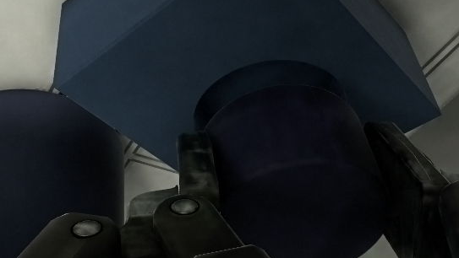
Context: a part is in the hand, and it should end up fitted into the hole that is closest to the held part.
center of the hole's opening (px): x=269, y=116
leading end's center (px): x=278, y=145
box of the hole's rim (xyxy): [193, 59, 347, 164]
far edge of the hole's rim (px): x=278, y=163
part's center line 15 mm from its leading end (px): x=288, y=187
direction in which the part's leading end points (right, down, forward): [-0.01, -0.66, 0.75]
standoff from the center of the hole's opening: 15.8 mm
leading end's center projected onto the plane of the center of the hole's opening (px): x=269, y=103
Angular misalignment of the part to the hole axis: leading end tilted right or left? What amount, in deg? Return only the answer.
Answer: 2° left
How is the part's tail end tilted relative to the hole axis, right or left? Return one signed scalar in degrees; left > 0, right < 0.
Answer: -2
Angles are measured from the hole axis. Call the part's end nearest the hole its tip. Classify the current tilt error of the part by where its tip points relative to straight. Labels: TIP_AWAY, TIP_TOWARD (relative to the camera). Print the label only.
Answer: TIP_AWAY
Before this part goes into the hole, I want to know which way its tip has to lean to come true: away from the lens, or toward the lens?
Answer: Toward the lens
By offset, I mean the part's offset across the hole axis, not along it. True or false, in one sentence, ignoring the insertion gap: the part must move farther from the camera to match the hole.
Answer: True, it must move farther from the camera.
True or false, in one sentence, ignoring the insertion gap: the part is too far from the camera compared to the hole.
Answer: False, it is not too far from the camera.
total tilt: 6°
